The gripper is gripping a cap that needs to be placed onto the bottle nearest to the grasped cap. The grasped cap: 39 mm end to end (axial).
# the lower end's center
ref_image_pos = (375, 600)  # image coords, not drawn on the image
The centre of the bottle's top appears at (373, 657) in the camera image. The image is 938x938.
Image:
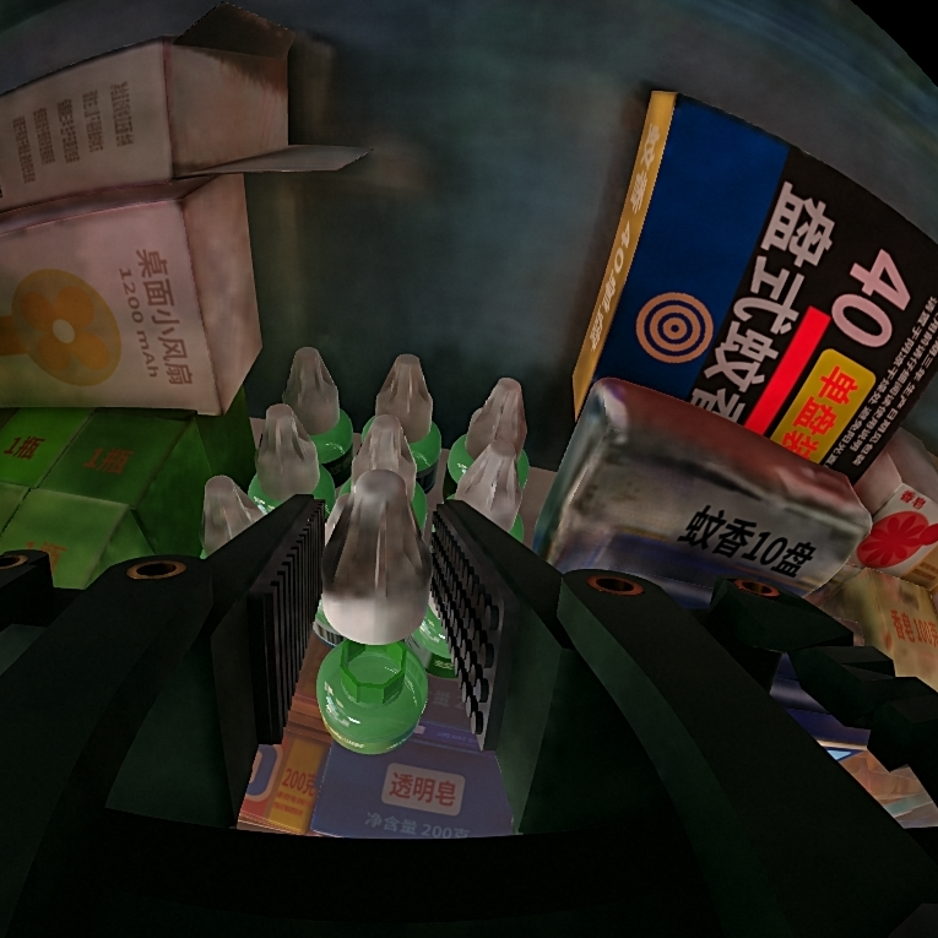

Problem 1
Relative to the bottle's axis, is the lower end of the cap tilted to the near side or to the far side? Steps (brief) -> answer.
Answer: If it were straight, the cap would be seen about 29° from end-on
It's seen about 37° from end-on
Its tail end leans 37 - 29 = 8° to the far side, so its lower end points to the near side
So: Near side
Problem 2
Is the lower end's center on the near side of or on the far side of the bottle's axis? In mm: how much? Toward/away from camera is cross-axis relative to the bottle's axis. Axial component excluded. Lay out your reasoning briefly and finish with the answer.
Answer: Lower end at (375, 600), bottle at (373, 657)
Gap along the axis ≈ 32.6 mm
Pushed straight on, it lands at (372, 651)
Its miss has a component of 6.4 px to the far side
Scale that way ≈ 2.95 px/mm
Offset = 6.4 / 2.95 = 2.2 mm
So: 2.2 mm to the far side
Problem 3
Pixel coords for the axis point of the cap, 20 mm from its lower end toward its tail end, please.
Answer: (378, 547)
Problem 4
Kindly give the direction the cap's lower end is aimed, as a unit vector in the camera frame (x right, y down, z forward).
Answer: [-0.03, 0.66, 0.75]
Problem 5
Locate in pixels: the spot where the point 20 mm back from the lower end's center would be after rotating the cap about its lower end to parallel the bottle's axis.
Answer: (377, 557)
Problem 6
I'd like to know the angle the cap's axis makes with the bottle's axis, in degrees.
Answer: 8
